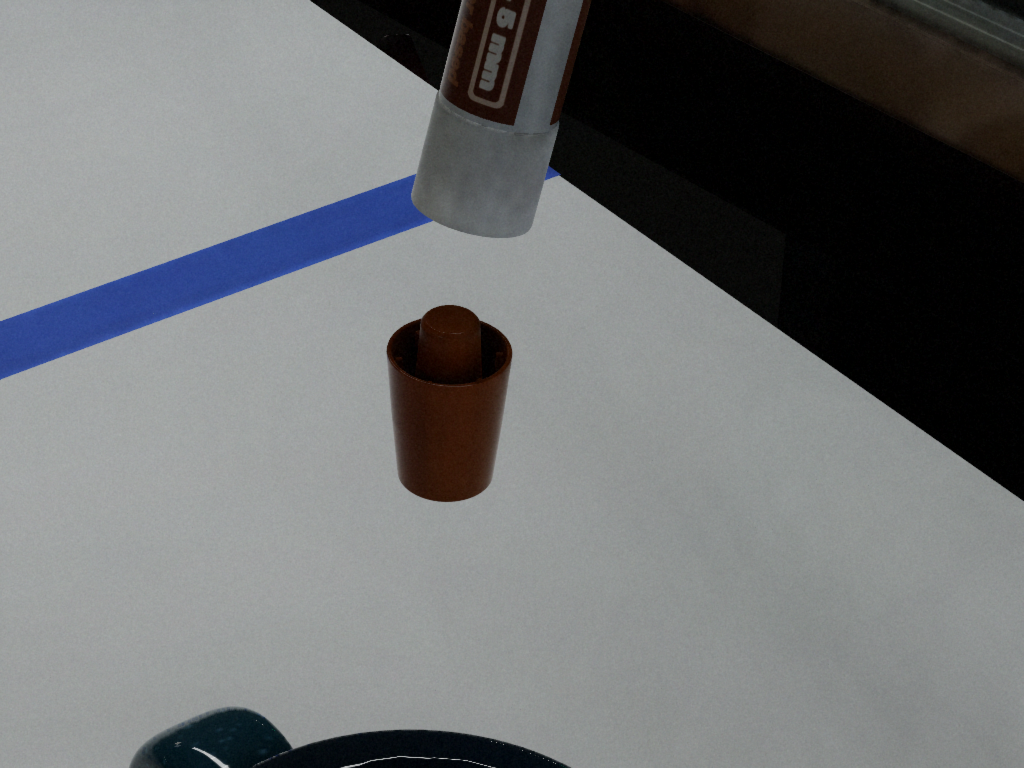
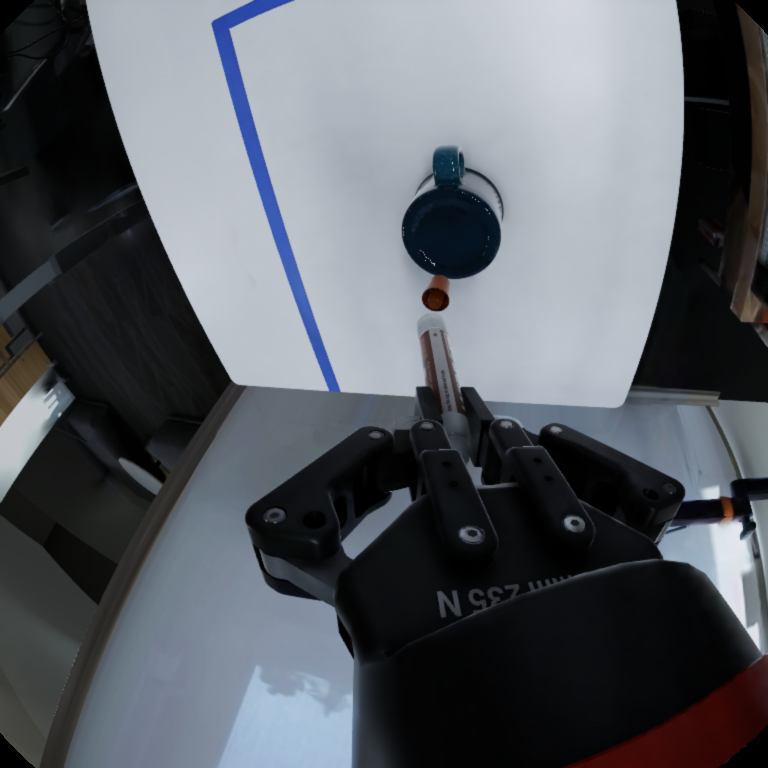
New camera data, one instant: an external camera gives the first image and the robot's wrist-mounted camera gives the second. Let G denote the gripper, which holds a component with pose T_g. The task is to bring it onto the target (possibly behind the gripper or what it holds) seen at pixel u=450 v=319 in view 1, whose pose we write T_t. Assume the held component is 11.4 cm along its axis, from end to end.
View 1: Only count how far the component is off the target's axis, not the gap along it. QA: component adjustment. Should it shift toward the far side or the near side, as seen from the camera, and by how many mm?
Far side, 2 mm
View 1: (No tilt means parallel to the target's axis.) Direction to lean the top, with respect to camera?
Toward the camera.
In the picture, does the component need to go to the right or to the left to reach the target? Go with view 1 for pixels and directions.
It needs to go to the left.
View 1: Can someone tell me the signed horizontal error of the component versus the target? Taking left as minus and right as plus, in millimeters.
+2 mm
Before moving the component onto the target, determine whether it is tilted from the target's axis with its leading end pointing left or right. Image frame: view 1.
left
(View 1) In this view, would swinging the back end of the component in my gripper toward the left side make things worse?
No
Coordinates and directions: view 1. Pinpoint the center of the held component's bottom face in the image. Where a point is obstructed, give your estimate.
(471, 211)
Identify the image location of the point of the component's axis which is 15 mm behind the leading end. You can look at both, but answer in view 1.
(496, 115)
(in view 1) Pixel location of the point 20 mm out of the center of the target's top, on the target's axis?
(454, 203)
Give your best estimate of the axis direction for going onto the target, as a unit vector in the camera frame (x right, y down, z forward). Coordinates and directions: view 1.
[-0.04, 0.81, 0.58]
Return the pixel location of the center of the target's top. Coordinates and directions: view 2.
(434, 304)
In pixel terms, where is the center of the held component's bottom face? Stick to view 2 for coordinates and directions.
(431, 325)
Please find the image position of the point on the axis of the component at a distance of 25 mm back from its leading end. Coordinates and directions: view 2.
(435, 349)
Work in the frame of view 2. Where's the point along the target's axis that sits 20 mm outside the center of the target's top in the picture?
(429, 321)
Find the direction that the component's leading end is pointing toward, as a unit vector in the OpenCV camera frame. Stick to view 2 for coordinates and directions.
[0.00, -0.67, 0.74]
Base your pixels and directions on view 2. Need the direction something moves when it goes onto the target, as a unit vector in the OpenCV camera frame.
[0.26, -0.69, 0.68]
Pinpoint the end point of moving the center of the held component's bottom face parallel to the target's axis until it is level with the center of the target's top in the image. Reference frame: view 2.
(435, 308)
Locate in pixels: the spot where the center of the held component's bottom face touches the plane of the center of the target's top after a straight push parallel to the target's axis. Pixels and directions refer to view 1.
(467, 326)
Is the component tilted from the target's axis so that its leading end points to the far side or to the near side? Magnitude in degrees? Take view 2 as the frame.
5.8 deg to the far side
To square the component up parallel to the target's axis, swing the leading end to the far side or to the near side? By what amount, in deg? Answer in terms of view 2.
5.8 deg to the near side
